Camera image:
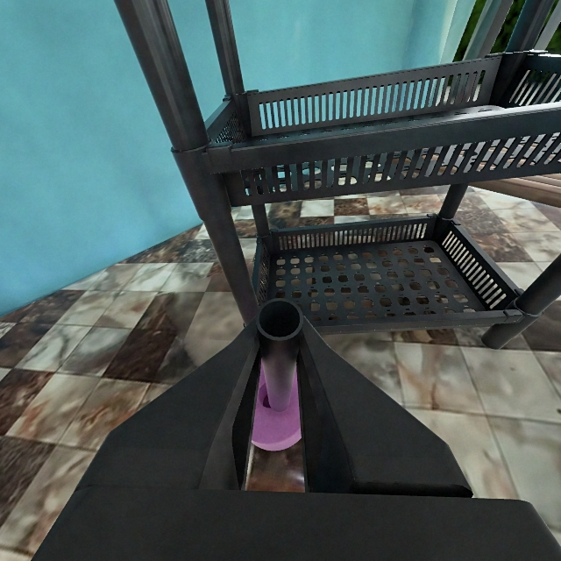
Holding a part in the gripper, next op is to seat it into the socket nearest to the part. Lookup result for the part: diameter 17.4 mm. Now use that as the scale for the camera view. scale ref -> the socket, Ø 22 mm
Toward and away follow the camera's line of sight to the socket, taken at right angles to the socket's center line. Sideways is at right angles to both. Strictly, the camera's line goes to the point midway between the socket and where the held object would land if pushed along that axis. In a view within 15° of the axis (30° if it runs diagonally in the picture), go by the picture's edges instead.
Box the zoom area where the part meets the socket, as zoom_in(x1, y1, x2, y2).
zoom_in(220, 350, 320, 450)
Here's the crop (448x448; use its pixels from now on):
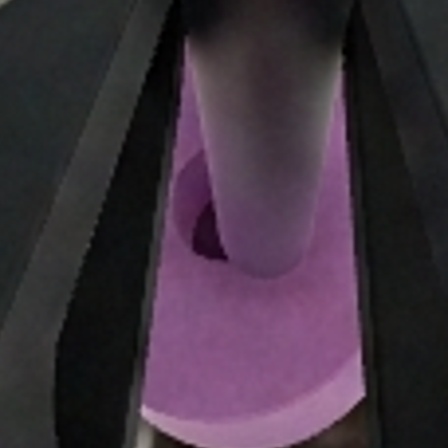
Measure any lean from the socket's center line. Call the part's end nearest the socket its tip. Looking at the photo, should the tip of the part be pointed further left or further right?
It should be pointed further right.
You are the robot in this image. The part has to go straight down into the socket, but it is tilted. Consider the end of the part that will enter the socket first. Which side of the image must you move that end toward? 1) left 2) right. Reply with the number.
2
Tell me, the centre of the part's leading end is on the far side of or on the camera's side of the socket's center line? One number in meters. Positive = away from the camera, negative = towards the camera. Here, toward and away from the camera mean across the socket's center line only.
-0.0093
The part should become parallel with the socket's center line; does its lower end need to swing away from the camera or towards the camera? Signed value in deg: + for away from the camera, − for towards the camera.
-8
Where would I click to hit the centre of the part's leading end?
[266, 226]
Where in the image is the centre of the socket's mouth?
[226, 199]
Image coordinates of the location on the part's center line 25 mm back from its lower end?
[266, 195]
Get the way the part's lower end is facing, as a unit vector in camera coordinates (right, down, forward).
[0.00, 0.61, 0.79]
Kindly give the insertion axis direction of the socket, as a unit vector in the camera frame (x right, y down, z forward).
[0.12, 0.69, 0.71]
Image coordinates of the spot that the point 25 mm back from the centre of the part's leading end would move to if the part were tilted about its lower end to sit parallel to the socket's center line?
[248, 179]
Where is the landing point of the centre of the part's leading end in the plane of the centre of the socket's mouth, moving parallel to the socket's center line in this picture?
[268, 233]
